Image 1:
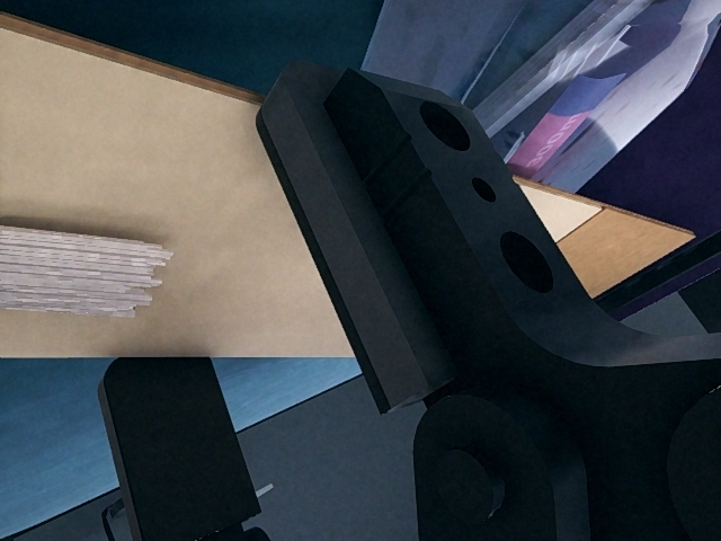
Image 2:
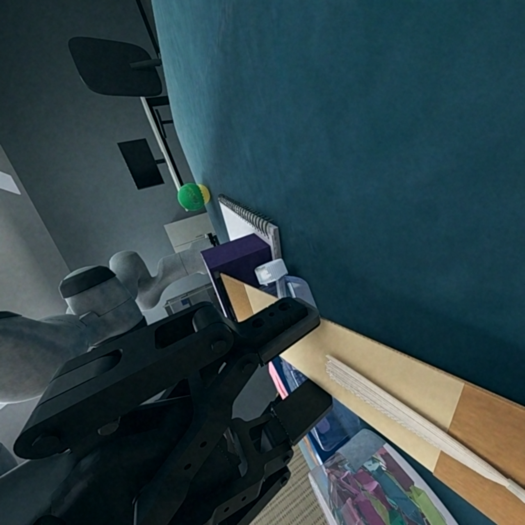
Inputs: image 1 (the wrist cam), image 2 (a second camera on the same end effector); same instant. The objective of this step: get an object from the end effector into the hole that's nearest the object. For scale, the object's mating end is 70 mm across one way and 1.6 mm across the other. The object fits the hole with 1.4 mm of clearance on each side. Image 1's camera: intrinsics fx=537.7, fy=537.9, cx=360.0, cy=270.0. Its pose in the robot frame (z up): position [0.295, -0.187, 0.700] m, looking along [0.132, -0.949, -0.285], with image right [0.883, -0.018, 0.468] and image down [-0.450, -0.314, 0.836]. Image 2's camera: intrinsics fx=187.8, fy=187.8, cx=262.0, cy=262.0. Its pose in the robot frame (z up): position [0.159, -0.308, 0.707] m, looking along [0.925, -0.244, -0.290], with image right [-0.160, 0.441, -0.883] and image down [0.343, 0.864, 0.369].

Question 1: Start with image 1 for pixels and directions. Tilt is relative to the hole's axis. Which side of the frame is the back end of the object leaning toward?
Left
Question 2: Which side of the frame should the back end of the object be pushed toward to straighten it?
Right
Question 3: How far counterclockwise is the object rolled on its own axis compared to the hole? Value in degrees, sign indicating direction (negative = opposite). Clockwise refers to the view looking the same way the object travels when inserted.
-1.1
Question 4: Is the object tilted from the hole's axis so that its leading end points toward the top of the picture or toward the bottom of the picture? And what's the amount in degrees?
7.9° down
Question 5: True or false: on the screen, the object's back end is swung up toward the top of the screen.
True
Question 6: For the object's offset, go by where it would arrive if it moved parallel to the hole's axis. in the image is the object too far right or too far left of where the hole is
too far left
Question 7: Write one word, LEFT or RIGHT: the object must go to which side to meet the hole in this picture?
RIGHT
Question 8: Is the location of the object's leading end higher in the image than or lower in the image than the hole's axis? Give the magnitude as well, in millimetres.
2 mm lower
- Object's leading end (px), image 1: (579, 303)
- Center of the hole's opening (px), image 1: (623, 295)
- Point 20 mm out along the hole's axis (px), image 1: (609, 301)
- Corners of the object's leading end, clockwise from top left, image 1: (491, 353), (694, 232), (697, 237), (493, 357)
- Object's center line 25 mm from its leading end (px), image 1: (526, 297)
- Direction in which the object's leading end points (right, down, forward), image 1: [0.79, 0.10, 0.61]
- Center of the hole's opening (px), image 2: (227, 302)
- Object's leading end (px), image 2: (231, 301)
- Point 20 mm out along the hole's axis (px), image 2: (232, 314)
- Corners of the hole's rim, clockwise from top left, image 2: (216, 278), (220, 277), (236, 322), (232, 324)
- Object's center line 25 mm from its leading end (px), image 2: (244, 309)
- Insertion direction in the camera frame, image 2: [-0.44, -0.44, 0.78]
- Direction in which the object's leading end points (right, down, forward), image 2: [-0.64, -0.18, 0.75]
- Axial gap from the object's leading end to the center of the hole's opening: 10 mm
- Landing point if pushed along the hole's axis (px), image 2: (228, 295)
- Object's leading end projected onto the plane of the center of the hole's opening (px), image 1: (587, 300)
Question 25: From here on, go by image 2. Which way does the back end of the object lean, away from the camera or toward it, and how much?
Toward the camera, 8.3 degrees.
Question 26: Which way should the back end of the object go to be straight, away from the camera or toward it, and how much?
Away from the camera, 8.3 degrees.
